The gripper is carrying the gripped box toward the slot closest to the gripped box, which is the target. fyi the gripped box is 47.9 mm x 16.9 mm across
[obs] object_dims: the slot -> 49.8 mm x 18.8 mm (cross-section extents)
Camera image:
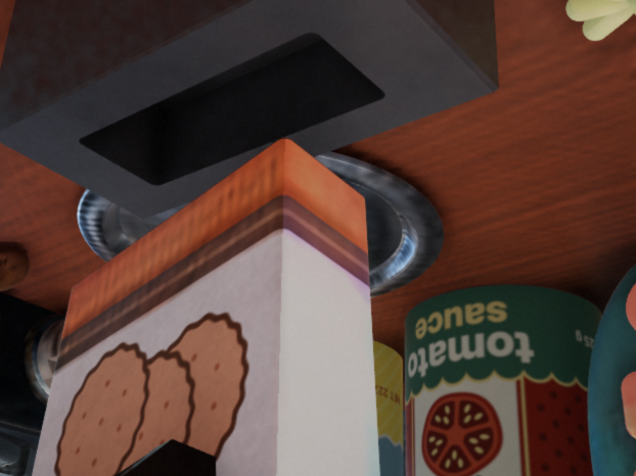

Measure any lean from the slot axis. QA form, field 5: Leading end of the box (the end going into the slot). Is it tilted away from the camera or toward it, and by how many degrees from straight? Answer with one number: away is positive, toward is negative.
15°
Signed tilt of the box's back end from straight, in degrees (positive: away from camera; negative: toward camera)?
-15°
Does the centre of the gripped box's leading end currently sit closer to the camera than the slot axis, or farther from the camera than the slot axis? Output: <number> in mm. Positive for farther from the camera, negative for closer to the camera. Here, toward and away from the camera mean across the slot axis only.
2.0
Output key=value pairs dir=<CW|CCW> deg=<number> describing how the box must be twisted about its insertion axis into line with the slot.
dir=CW deg=6
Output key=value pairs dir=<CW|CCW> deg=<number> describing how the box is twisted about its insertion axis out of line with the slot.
dir=CCW deg=6
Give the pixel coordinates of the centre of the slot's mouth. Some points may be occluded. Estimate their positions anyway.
(222, 119)
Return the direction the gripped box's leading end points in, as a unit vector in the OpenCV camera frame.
[0.03, -0.76, 0.65]
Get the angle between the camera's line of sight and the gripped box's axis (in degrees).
49
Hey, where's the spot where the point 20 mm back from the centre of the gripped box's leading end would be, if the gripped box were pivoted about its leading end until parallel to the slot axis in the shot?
(197, 368)
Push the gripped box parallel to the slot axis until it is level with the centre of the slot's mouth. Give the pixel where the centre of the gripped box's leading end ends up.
(221, 126)
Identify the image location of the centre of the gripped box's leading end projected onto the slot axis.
(211, 236)
